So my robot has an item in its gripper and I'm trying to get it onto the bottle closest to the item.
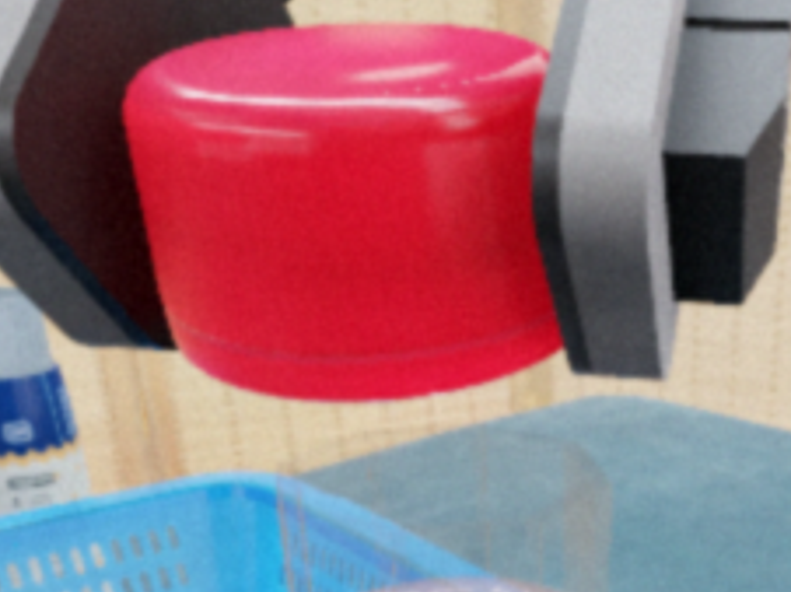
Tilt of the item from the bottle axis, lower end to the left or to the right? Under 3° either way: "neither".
Right

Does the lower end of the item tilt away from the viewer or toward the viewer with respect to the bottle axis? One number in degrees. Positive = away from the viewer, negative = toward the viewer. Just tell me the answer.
12

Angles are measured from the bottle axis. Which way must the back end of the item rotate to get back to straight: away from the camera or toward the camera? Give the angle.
Away from the camera, 12°

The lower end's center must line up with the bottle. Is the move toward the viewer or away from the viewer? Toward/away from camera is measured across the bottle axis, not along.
Toward

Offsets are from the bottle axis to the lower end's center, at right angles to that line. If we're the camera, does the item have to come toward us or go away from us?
toward us

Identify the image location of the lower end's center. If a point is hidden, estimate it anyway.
(395, 308)

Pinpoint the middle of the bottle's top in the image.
(444, 471)

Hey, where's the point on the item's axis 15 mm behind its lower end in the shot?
(359, 100)

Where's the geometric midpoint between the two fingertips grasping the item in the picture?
(347, 214)

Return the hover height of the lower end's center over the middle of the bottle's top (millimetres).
11.6 mm

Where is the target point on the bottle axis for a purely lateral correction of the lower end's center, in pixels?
(435, 322)
